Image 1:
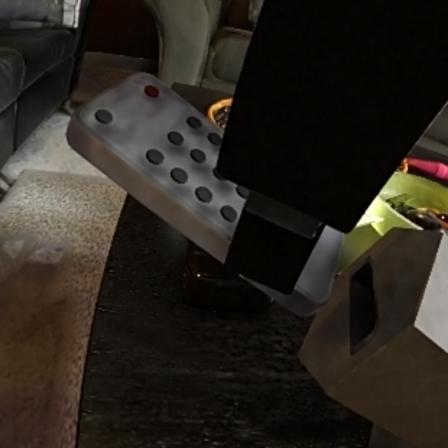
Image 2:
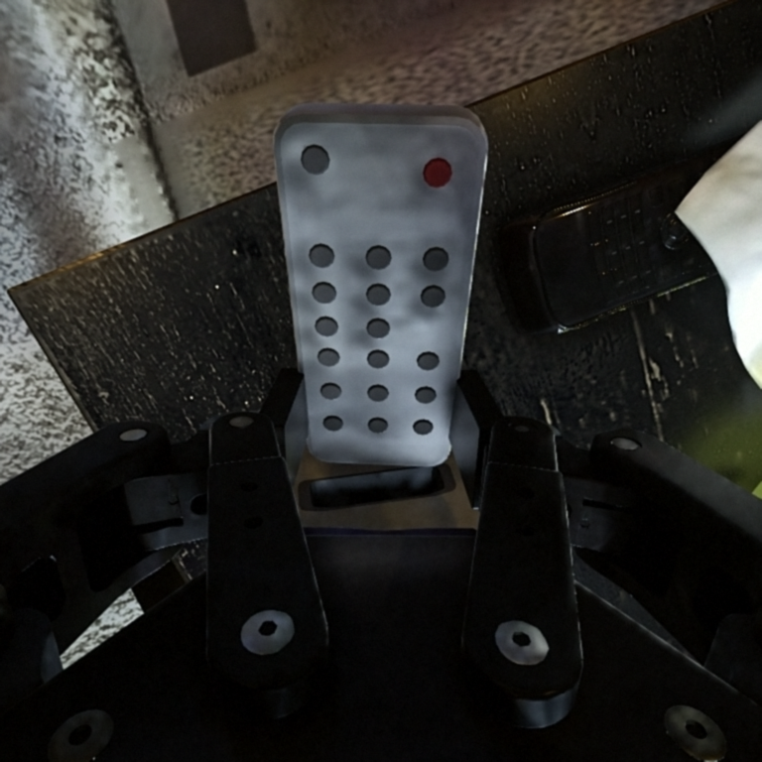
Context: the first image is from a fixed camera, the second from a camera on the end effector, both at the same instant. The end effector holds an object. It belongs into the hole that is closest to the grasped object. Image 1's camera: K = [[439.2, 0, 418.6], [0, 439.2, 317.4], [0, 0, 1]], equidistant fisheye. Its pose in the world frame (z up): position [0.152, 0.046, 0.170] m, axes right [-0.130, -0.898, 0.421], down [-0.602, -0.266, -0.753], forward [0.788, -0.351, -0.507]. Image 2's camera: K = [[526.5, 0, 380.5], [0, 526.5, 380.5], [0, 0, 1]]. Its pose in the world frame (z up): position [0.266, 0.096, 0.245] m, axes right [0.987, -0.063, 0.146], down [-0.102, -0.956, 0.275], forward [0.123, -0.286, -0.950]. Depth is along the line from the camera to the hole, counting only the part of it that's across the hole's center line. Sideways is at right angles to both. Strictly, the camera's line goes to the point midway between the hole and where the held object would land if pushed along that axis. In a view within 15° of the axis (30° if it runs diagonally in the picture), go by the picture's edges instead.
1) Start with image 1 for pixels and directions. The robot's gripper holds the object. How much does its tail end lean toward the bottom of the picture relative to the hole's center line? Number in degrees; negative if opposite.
1
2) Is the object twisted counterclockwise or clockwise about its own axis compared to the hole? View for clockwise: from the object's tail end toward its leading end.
Clockwise
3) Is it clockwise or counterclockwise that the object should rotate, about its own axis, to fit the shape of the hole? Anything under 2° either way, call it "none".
Counterclockwise
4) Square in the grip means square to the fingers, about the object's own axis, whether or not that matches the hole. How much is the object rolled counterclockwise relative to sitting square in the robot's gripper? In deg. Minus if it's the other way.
-4
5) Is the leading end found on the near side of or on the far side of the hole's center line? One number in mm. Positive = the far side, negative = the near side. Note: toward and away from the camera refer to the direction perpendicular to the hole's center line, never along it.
0.7
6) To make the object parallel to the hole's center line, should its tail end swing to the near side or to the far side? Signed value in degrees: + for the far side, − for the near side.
-1
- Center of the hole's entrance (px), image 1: (362, 299)
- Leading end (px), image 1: (330, 274)
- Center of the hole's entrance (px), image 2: (377, 486)
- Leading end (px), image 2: (378, 455)
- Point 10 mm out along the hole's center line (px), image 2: (377, 467)
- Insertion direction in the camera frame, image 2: [0.00, 0.77, 0.64]
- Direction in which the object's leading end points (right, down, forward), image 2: [-0.01, 0.79, 0.62]
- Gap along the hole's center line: 15.0 mm
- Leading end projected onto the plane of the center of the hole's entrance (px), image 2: (378, 485)
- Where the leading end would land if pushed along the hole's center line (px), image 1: (361, 298)
